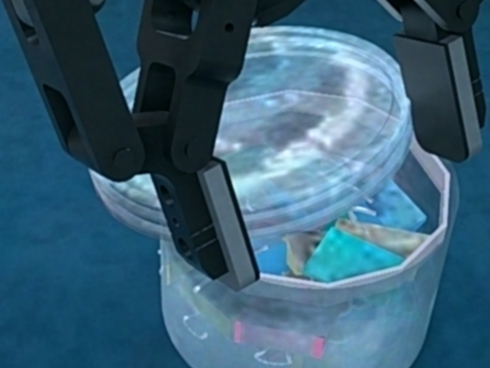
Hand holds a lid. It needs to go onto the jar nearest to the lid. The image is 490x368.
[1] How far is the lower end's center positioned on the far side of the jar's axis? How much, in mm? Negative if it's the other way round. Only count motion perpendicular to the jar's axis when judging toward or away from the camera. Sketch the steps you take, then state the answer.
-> Lower end at [249, 141], jar at [307, 178]
Gap along the axis ≈ 16.4 mm
Pushed straight on, it lands at [247, 179]
Its miss has a component of 5.1 px closer to the camera
Scale that way ≈ 2.08 px/mm
Offset = 5.1 / 2.08 = 2.5 mm
Answer: -2.5

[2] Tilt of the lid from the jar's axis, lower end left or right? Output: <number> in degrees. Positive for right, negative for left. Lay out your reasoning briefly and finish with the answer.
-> Lower end at [249, 141]
10 mm back along its center line: [244, 114]
If it were straight, that would be at [250, 116]
The difference has a component of 7.0 px left
At about 3.24 px/mm, that's 7.0 / 3.24 = 2.2 mm
Its upper end leans asin(2.2 / 10) = 13° that way, so its lower end points right
Answer: 13

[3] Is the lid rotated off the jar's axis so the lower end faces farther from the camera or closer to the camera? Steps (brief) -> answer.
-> Lower end at [249, 141]
10 mm back along its center line: [244, 114]
If it were straight, that would be at [250, 116]
The difference has a component of 2.0 px farther from the camera
At about 2.07 px/mm, that's 2.0 / 2.07 = 1.0 mm
Its upper end leans asin(1.0 / 10) = 6° that way, so its lower end points closer to the camera
Answer: closer
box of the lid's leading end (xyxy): [93, 56, 411, 246]
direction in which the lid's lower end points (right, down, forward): [0.20, 0.78, 0.60]
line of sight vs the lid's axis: 56 deg
